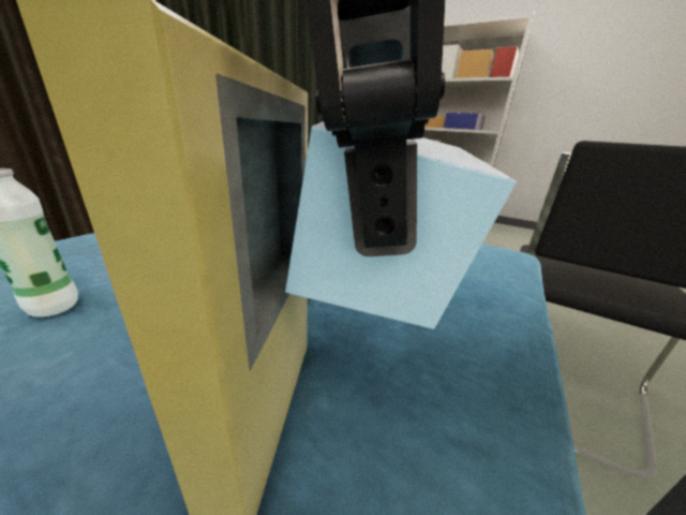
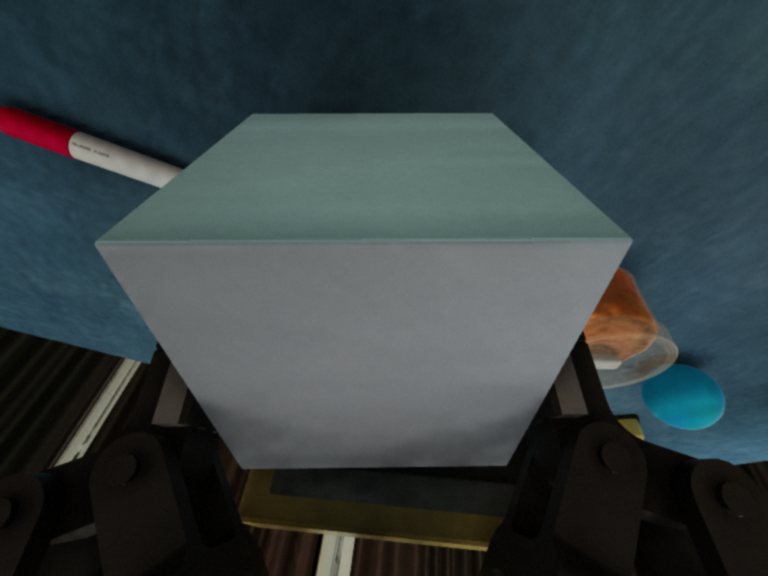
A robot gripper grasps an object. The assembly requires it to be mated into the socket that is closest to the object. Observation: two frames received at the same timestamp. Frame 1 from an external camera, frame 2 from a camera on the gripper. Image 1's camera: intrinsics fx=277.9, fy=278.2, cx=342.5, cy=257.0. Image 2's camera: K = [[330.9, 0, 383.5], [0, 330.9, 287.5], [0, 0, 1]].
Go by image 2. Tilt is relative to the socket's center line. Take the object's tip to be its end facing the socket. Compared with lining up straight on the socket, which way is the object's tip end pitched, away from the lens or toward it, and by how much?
Toward the lens, 10°
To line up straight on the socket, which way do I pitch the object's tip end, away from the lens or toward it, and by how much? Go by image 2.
Away from the lens, 10°
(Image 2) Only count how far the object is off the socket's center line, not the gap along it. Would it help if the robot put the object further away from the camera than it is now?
Yes
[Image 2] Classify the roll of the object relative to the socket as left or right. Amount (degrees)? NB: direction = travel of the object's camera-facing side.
5 degrees right
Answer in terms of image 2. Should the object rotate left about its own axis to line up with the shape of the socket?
yes
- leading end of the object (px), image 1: (313, 195)
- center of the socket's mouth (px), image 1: (282, 214)
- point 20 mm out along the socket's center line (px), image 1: (327, 218)
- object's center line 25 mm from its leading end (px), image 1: (362, 208)
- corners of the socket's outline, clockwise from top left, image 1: (236, 116), (301, 123), (302, 256), (256, 338)
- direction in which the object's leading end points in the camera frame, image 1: [-0.97, -0.25, -0.03]
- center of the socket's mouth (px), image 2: (426, 364)
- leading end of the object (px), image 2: (375, 361)
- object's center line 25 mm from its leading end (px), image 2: (374, 308)
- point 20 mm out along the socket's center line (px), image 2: (432, 336)
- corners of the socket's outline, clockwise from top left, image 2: (343, 282), (511, 293), (552, 488), (304, 464)
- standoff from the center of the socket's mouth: 10.1 mm
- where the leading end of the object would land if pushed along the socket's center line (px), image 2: (376, 374)
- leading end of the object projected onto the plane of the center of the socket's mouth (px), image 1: (292, 193)
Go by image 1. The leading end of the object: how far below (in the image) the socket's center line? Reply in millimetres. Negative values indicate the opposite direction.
-10.1
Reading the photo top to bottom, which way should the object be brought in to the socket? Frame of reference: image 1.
Toward the bottom
